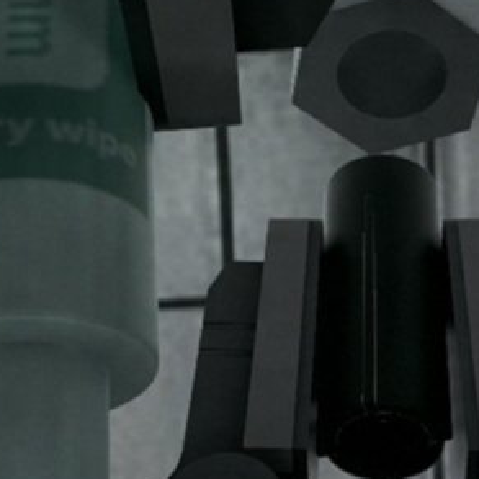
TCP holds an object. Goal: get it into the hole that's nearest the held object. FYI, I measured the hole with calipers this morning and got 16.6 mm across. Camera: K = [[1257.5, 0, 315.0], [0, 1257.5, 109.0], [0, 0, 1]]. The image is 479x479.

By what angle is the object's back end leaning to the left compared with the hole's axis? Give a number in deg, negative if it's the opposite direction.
0

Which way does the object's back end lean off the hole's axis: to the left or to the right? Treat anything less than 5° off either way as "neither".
neither

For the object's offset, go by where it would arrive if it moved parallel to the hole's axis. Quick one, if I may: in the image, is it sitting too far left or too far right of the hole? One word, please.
left

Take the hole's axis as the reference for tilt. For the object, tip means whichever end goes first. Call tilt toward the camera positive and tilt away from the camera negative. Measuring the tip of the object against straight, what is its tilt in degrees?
-2°

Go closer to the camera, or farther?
Closer.

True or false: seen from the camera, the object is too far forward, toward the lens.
False
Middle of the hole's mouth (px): (391, 75)
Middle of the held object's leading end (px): (381, 197)
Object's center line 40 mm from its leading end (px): (383, 434)
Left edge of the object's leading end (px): (323, 198)
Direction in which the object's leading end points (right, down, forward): [0.04, -0.60, 0.80]
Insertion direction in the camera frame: [0.03, -0.62, 0.78]
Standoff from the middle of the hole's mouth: 23.4 mm
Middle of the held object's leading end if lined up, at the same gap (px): (394, 180)
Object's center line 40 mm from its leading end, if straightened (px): (385, 440)
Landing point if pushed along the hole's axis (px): (380, 92)
